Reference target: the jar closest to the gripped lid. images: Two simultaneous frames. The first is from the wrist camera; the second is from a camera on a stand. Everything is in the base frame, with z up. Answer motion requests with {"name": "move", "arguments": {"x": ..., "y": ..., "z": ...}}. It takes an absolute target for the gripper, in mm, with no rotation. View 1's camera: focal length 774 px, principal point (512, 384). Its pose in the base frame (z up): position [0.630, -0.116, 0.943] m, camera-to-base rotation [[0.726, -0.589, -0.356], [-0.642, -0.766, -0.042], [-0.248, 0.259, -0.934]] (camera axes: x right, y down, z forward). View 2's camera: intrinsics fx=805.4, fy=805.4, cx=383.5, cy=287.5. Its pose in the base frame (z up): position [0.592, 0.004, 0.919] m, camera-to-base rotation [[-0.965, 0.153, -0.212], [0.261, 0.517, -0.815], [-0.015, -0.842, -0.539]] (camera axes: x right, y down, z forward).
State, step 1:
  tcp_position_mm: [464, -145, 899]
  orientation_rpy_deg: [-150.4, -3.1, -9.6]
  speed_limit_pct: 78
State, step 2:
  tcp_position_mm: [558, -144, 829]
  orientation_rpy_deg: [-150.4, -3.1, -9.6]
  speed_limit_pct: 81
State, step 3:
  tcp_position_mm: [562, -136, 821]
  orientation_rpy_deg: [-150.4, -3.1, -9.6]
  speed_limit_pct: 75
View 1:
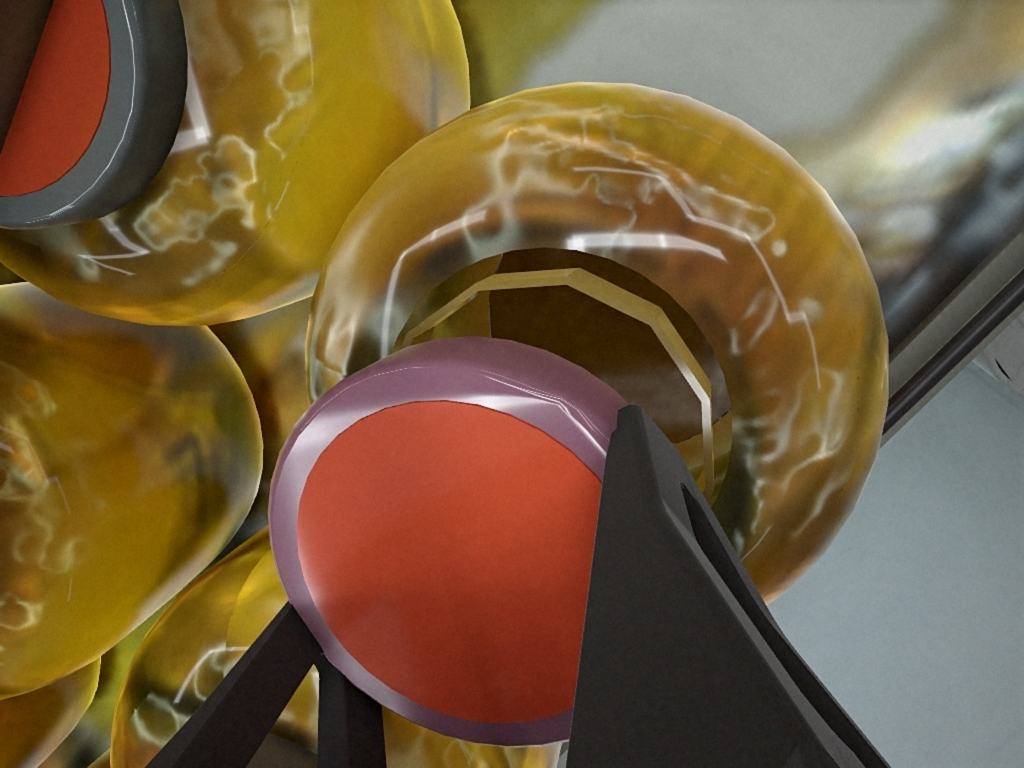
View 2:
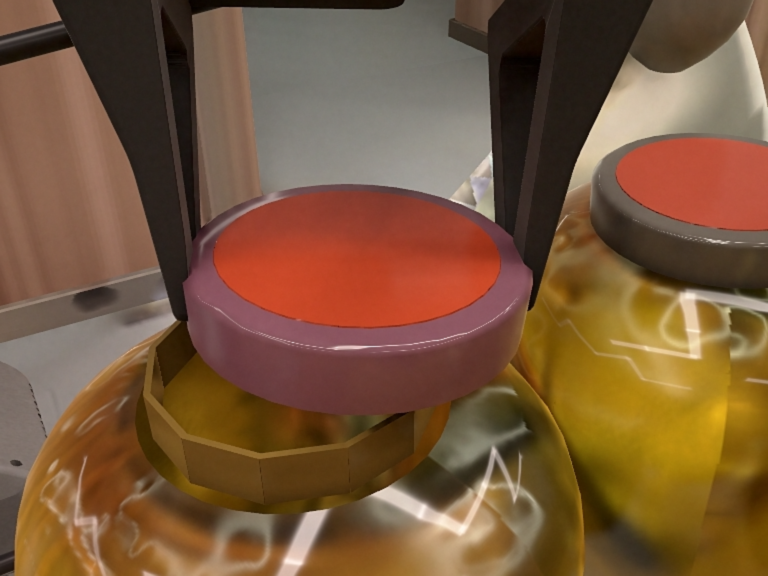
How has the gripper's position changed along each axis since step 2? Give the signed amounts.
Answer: [4, 8, -8]
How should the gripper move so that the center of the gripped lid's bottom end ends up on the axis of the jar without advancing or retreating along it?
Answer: {"name": "move", "arguments": {"x": 577, "y": -130, "z": 821}}
